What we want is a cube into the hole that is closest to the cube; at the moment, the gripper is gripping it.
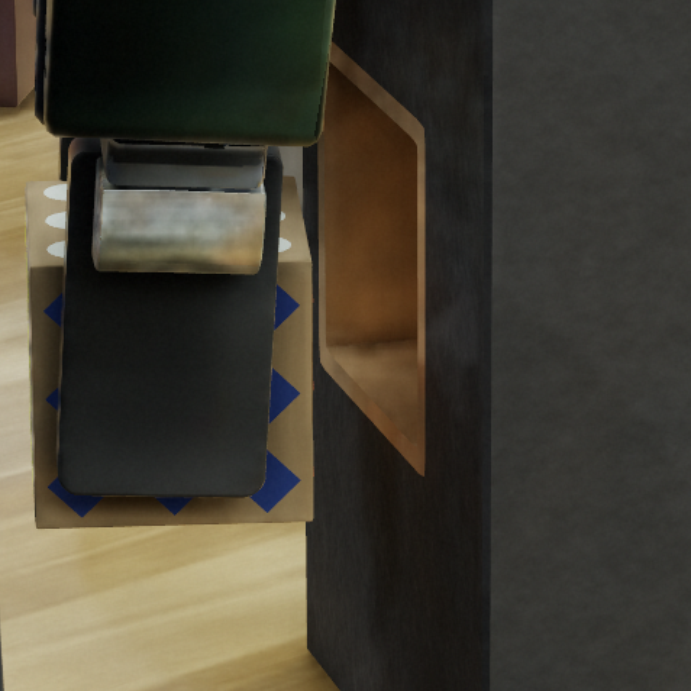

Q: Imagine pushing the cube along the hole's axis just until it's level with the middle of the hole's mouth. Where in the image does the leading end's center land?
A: [398, 336]
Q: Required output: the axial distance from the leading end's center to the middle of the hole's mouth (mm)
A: 10.5
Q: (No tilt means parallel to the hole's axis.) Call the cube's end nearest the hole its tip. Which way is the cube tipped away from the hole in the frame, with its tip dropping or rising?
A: dropping
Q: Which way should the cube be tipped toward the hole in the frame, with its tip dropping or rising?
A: rising
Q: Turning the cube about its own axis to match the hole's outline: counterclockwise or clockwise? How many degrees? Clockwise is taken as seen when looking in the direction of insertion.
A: 0°
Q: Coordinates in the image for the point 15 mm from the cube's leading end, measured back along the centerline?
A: [165, 349]
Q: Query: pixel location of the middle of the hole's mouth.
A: [370, 249]
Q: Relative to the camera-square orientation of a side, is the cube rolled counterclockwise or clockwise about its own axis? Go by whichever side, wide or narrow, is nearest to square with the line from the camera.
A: Clockwise
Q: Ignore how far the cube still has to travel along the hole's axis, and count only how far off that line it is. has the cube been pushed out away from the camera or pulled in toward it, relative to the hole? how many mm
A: pulled in toward the camera, 7.7 mm
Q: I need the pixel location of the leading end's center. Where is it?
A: [305, 346]
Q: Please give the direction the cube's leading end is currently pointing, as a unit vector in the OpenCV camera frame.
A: [0.99, -0.03, 0.10]
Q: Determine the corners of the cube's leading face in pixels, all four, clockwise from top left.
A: [296, 174], [314, 260], [315, 523], [298, 427]
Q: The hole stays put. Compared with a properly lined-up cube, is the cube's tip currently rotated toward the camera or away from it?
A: The tip is rotated 12° toward the camera.
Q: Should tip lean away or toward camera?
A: away
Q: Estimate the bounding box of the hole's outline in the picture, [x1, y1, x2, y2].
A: [323, 55, 417, 450]
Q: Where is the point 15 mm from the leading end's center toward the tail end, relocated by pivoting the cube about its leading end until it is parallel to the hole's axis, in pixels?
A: [170, 360]
